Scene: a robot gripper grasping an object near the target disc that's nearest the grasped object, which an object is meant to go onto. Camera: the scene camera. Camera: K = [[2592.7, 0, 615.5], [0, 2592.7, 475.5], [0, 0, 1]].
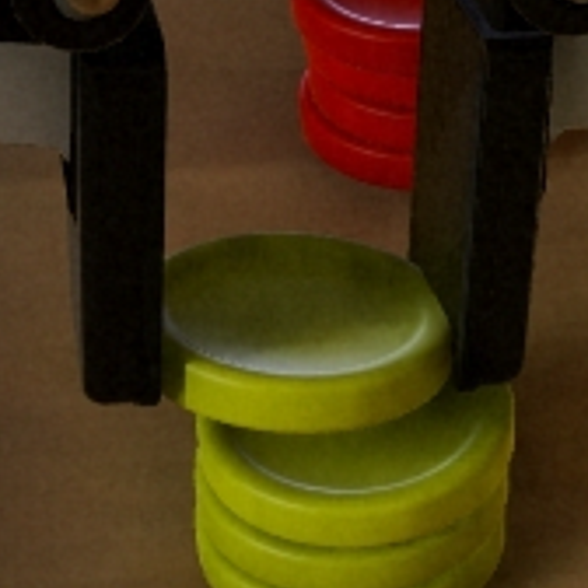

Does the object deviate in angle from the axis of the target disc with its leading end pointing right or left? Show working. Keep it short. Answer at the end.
Leading end at (292, 353)
10 mm back along its center line: (297, 263)
If it were straight, that would be at (285, 272)
The difference has a component of 12.2 px right
At about 10.44 px/mm, that's 12.2 / 10.44 = 1.2 mm
Its top leans asin(1.2 / 10) = 7° that way, so its leading end points left
Answer: Left
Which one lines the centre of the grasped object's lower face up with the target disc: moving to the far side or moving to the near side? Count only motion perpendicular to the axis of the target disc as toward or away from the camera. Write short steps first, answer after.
Leading end at (292, 353), target disc at (355, 402)
Gap along the axis ≈ 5.9 mm
Pushed straight on, it lands at (297, 399)
Its miss has a component of 8.1 px to the far side
Scale that way ≈ 6.43 px/mm
Offset = 8.1 / 6.43 = 1.3 mm
Answer: Near side
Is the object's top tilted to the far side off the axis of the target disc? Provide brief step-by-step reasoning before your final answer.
If it were straight, the object would be seen about 51° from end-on
It's seen about 60° from end-on
Its top leans 60 - 51 = 9° to the far side, so its leading end points to the near side
Answer: Yes
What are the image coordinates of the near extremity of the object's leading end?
(301, 438)
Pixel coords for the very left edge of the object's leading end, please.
(129, 349)
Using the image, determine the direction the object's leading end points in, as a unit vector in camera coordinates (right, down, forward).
[-0.11, 0.84, 0.53]
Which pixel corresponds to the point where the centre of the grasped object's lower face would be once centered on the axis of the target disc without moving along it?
(352, 357)
